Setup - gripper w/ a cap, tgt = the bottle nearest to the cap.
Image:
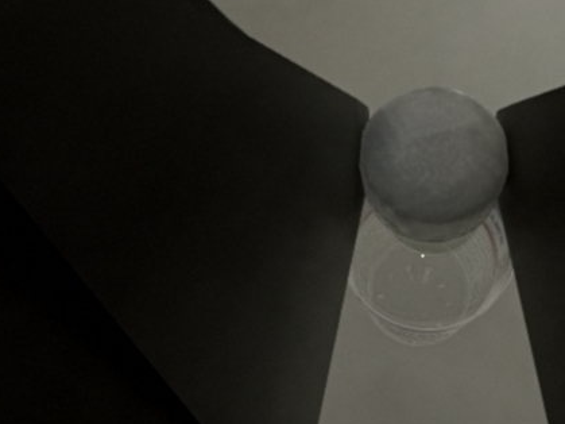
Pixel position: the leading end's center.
(431, 177)

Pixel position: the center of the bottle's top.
(433, 201)

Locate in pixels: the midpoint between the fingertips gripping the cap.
(426, 127)

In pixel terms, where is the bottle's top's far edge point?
(440, 154)

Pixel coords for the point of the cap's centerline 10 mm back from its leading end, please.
(433, 159)

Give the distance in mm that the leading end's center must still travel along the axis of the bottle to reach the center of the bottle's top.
38 mm

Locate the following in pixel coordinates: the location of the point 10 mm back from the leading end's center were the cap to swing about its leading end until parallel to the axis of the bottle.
(433, 158)

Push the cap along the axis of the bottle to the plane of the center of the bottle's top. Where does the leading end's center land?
(424, 226)

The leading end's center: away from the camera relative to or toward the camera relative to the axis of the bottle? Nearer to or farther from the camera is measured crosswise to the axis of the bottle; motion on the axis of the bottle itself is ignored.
Toward

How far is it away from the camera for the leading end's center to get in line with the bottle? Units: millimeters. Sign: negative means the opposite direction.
8

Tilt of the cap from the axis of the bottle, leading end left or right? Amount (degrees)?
0°
